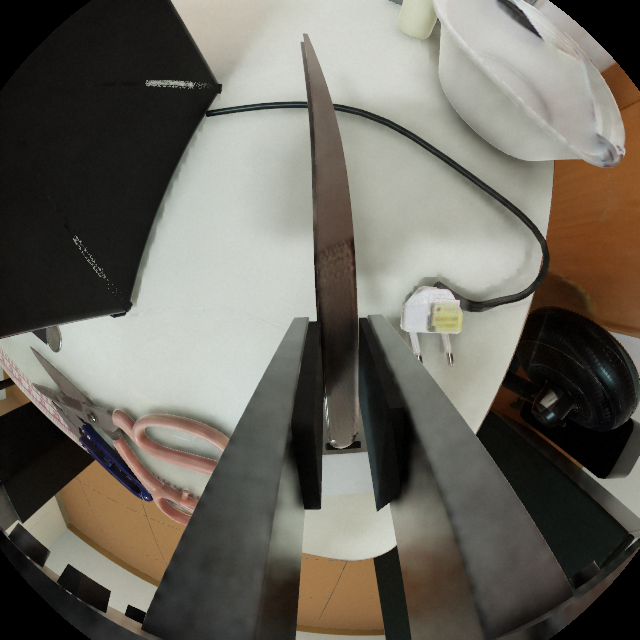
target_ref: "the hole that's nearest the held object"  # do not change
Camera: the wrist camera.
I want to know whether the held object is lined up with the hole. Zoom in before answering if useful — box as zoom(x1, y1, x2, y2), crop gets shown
zoom(270, 350, 420, 500)
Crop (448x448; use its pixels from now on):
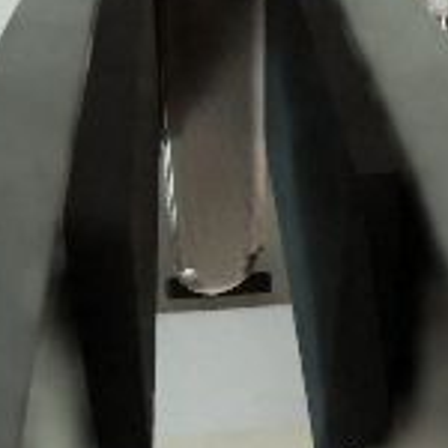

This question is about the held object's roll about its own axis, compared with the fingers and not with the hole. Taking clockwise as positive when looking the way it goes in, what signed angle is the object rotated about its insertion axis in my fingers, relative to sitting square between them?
-18°

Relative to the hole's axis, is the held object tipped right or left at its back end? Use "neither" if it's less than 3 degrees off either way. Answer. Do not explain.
neither

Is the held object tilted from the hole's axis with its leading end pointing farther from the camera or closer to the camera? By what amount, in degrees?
Closer, 1 degree

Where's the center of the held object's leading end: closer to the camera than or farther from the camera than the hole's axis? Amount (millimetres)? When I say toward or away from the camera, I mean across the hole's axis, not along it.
Closer, 5.4 mm

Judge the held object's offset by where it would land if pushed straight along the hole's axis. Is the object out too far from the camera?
No

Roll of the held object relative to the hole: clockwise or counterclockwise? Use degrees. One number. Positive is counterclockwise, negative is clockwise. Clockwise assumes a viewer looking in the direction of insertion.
17

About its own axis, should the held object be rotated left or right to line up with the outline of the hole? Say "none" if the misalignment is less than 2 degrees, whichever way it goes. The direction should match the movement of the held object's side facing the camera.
Left

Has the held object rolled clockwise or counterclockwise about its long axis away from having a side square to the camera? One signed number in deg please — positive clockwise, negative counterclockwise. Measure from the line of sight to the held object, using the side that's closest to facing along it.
-19

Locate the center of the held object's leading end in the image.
[220, 292]

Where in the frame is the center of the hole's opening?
[219, 285]

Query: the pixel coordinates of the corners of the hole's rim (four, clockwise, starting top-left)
[165, 277], [271, 270], [276, 292], [165, 299]

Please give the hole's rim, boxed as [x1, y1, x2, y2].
[165, 270, 276, 299]

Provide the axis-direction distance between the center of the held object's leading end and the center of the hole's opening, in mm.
2.8 mm

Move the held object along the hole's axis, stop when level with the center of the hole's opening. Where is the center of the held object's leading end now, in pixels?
[220, 312]
